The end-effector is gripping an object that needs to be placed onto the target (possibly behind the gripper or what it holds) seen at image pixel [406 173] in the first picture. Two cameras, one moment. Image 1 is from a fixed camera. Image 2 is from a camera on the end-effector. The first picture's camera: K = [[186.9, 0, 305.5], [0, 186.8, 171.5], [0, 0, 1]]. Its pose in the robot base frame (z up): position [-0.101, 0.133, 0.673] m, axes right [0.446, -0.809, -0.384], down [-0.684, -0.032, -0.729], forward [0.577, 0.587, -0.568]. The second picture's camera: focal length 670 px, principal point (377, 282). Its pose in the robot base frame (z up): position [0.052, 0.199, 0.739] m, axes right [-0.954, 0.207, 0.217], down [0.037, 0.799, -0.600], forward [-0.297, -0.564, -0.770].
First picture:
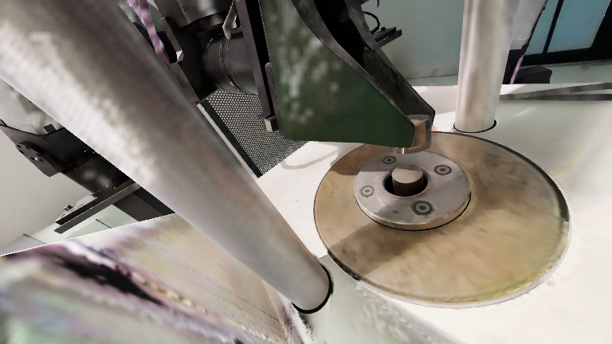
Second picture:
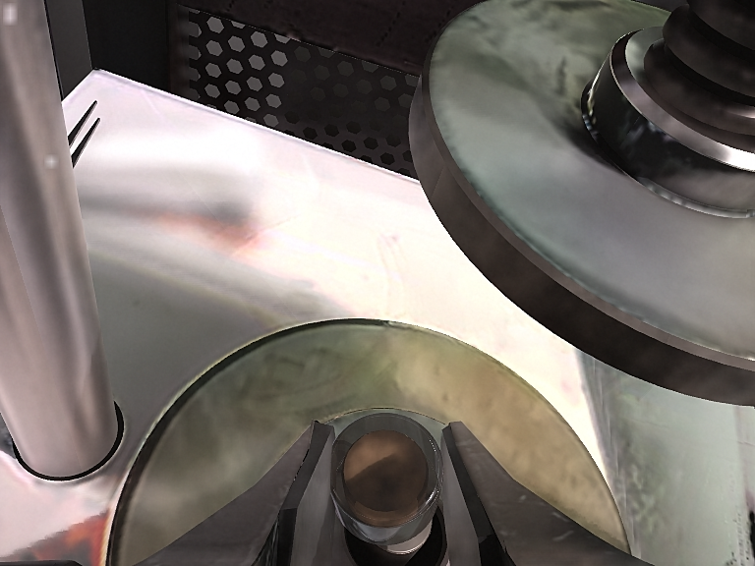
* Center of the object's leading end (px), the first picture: (408, 146)
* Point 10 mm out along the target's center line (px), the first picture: (405, 161)
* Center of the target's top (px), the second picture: (397, 515)
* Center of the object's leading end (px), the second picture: (385, 489)
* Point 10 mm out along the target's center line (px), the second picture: (407, 501)
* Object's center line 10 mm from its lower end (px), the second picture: (385, 476)
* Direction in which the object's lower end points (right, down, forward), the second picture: [0.02, 0.55, 0.84]
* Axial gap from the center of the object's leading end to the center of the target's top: 17 mm
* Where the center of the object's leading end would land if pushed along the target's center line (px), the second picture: (370, 513)
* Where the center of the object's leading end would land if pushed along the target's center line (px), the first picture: (410, 166)

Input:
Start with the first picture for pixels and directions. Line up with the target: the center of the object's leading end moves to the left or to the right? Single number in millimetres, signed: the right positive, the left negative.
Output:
-3

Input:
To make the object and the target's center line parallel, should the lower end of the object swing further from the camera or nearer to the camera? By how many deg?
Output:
Further, 14.3°

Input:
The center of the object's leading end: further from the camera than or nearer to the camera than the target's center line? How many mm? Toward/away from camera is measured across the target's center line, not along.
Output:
Further, 6 mm
